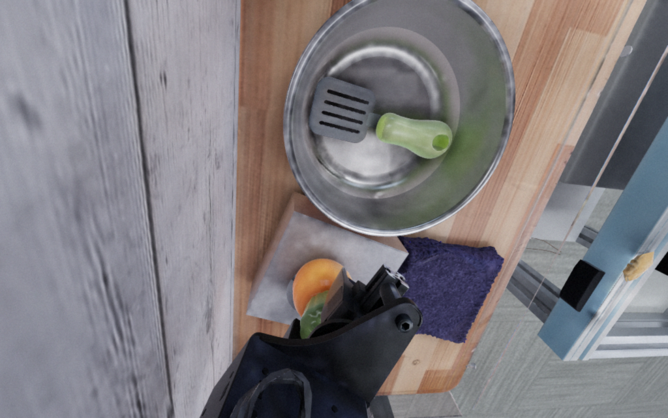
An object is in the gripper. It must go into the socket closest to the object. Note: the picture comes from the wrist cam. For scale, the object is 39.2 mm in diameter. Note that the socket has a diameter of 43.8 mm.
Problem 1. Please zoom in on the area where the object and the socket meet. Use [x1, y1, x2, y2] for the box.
[250, 210, 380, 340]
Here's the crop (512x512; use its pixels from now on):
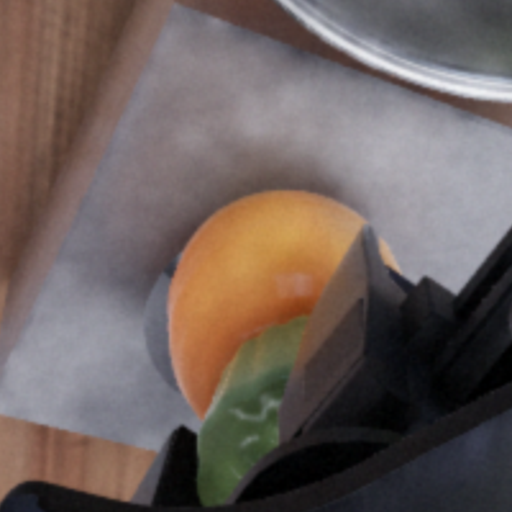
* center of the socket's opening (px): (270, 321)
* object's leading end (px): (282, 283)
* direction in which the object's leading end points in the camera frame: [-0.14, -0.29, 0.95]
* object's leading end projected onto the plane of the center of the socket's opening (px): (281, 276)
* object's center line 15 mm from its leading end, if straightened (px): (292, 345)
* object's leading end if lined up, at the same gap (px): (271, 329)

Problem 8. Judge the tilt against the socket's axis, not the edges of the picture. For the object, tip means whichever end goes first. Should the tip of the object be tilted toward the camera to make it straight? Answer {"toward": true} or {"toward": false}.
{"toward": true}

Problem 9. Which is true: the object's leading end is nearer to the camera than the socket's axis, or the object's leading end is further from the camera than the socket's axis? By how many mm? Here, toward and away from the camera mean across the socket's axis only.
9 mm nearer

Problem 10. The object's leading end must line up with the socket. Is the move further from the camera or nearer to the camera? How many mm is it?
9 mm further
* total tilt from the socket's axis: 8°
